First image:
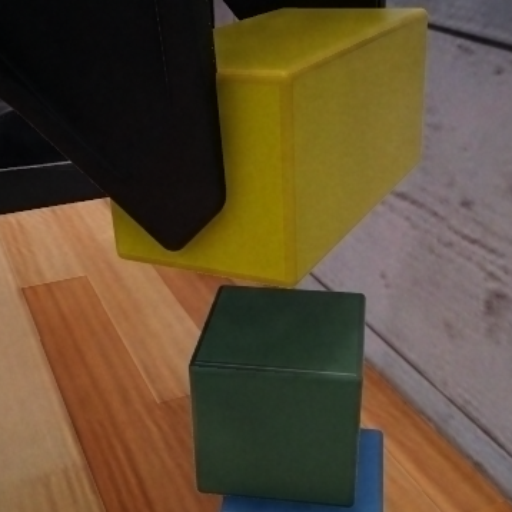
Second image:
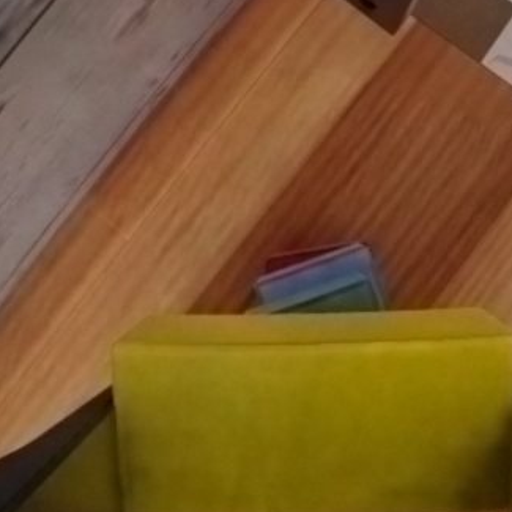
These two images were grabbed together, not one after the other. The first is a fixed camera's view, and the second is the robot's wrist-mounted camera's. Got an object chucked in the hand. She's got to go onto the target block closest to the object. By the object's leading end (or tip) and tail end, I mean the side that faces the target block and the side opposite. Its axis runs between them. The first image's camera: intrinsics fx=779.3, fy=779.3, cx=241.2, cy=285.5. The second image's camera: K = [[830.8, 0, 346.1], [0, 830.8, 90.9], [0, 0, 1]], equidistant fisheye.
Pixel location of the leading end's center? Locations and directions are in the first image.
(288, 206)
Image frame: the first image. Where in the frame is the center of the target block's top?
(283, 324)
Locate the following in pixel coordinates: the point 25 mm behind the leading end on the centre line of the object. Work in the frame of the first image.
(284, 54)
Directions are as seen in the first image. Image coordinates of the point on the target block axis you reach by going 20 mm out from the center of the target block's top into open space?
(283, 222)
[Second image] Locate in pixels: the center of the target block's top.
(327, 368)
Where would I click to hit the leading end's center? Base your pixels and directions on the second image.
(316, 391)
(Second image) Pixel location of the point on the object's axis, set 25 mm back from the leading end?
(317, 431)
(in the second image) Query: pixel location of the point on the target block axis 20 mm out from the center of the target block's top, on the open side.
(331, 386)
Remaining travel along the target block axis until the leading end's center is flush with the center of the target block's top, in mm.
21.8 mm
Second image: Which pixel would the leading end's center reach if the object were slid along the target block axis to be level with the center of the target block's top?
(313, 370)
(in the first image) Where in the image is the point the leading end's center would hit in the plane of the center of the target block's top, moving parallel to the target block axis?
(287, 317)
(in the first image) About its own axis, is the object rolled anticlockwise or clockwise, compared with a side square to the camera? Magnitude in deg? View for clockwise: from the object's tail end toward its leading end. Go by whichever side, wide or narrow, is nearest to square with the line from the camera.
Clockwise, 25°
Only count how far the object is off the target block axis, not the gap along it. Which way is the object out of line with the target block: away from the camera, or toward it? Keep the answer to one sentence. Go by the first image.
It is out of line away from the camera.
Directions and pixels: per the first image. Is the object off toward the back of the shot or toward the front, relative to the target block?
Toward the back
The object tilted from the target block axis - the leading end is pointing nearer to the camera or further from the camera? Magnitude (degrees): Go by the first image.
Nearer, 3°
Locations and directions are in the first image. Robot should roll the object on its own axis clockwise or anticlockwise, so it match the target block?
anticlockwise
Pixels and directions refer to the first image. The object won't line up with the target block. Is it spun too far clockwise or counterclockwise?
It's spun 19° too far clockwise.
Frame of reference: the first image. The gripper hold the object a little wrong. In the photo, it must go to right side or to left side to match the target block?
Left side
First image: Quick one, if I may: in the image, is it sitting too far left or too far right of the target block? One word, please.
right
